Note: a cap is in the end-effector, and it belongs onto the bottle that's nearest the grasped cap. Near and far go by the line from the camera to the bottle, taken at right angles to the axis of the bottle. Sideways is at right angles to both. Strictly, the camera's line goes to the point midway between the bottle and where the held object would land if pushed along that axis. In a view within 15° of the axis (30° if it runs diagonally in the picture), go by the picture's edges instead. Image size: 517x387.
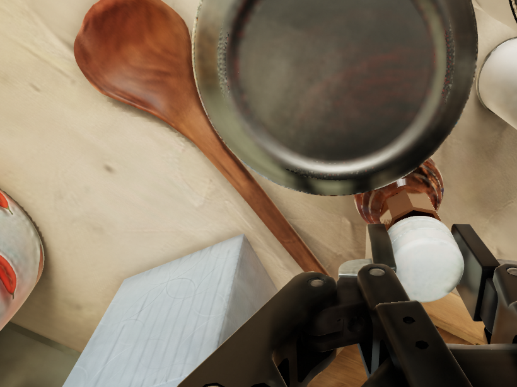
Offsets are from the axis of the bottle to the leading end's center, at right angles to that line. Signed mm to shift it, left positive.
-1.7 mm
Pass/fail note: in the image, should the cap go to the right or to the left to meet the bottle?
To the right
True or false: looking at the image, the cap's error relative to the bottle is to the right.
False
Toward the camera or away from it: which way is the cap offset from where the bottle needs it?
Away
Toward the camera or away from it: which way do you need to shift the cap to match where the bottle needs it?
Toward
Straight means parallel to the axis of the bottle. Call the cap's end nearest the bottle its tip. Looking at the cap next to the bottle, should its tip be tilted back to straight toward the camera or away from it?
Its tip should be tilted back toward the camera.
